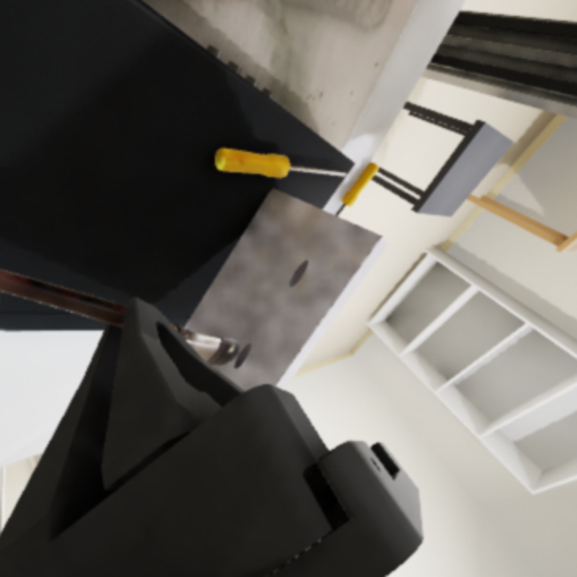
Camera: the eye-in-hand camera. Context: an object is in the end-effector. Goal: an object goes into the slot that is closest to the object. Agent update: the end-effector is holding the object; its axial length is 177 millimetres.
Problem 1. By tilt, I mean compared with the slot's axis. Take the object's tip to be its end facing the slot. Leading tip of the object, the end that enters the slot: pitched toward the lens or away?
Away

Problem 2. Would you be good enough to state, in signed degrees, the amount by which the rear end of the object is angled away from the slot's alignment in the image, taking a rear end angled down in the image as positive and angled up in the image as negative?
-6°

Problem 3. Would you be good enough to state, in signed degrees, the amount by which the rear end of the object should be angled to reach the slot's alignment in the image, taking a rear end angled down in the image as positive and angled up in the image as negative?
+6°
